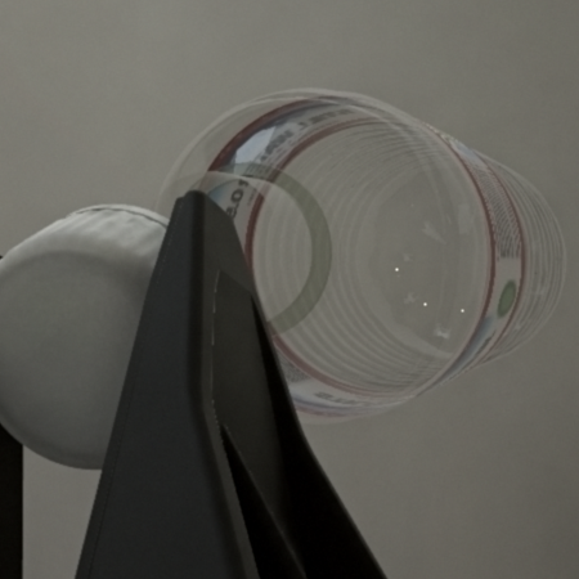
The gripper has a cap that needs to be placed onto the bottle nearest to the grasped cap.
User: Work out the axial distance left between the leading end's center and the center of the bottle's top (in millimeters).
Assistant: 47.3
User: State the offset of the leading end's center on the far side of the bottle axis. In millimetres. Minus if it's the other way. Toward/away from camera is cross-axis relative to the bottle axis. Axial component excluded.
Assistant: -3.1
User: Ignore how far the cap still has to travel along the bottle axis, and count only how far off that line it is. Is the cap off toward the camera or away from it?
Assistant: toward
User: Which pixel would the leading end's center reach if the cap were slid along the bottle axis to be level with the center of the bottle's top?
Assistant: (262, 304)
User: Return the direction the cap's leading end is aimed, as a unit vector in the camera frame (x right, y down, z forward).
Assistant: [0.32, -0.16, 0.93]
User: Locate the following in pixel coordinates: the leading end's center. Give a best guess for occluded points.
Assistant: (119, 316)
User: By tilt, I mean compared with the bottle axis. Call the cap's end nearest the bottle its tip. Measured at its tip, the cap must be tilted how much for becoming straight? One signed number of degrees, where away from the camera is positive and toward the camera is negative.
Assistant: -10°
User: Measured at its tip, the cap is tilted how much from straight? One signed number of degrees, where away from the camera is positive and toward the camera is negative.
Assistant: +10°
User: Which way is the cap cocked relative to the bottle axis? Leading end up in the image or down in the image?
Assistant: up
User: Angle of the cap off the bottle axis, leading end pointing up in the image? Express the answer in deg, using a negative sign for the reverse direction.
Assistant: 14
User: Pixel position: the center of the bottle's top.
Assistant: (242, 250)
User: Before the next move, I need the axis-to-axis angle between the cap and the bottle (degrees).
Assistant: 18
